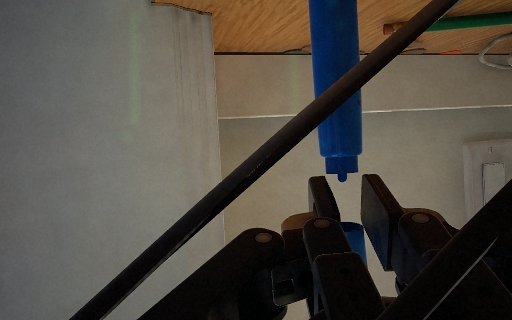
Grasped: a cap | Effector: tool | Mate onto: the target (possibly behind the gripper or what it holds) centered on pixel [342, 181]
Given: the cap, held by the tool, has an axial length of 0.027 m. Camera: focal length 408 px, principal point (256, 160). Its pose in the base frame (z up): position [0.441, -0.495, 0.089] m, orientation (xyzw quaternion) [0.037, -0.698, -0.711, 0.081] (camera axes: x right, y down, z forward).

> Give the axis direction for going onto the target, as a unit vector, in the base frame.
[0.00, 0.00, -1.00]
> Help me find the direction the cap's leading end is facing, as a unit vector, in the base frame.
[0.01, -0.09, -1.00]
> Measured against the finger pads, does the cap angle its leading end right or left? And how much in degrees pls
Hard to tell from this view: somewhere between 23 deg left and 5 deg right. I'd look again from closer, or from another side.
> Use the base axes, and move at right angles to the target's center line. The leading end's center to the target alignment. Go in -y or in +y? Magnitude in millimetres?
-y, 8 mm
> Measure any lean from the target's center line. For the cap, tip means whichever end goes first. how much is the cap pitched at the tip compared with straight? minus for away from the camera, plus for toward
+5°
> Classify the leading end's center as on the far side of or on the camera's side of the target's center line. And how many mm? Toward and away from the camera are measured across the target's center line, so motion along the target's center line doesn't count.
Unclear from this view: somewhere between 5 mm to the far side and 24 mm to the far side. I'd look again from closer, or from another side.
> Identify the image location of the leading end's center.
(345, 226)
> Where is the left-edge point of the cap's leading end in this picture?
(326, 226)
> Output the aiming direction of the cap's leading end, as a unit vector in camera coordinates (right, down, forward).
[-0.05, -0.99, -0.12]
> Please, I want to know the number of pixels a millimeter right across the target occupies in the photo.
2.7
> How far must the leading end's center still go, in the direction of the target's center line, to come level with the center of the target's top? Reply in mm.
19 mm
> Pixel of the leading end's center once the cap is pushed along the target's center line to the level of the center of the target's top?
(342, 179)
